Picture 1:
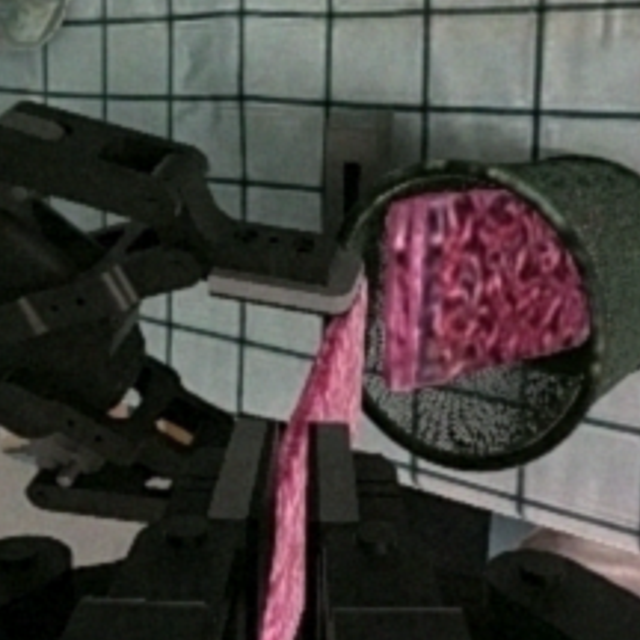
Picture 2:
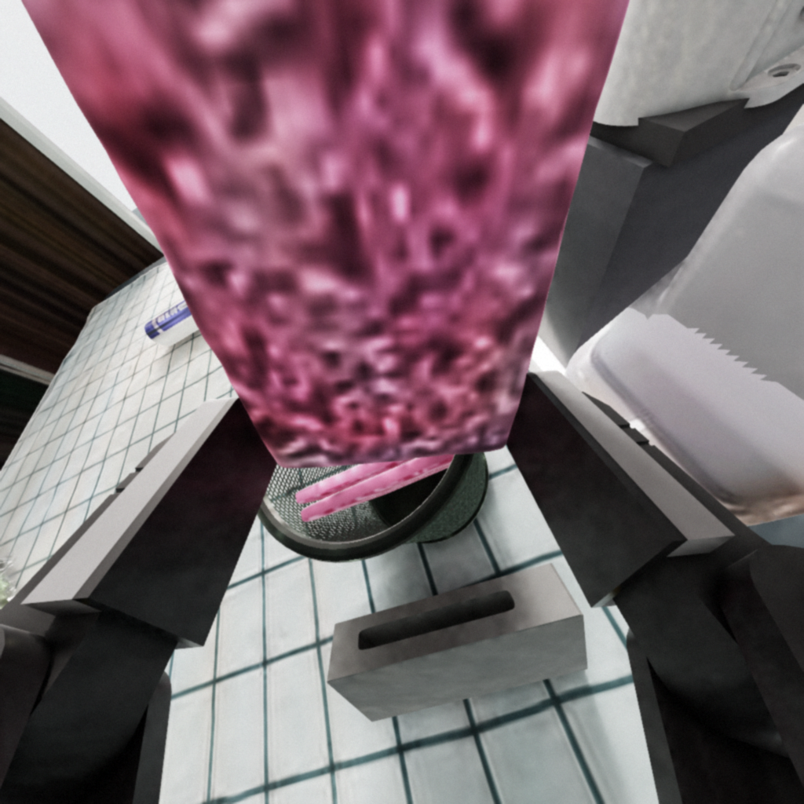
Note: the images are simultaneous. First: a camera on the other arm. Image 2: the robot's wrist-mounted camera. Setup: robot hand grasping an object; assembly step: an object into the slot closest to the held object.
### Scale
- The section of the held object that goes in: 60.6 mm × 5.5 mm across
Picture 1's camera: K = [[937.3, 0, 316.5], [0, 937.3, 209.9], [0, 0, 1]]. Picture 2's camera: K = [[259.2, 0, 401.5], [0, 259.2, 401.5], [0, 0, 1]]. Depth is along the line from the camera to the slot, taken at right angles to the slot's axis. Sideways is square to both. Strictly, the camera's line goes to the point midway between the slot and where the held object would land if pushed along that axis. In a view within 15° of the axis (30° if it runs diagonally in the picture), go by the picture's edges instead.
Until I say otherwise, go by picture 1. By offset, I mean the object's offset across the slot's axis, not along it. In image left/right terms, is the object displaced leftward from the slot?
No
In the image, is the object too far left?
No
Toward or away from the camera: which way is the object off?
Away from the camera
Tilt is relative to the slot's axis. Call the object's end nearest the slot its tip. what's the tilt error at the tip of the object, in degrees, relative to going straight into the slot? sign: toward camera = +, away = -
+15°
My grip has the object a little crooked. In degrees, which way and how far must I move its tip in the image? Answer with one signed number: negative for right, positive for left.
12°
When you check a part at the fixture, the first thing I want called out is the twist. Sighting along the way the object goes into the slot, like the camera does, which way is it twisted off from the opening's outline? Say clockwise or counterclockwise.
clockwise
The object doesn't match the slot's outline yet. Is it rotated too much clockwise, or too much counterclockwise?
It's rotated too much clockwise.
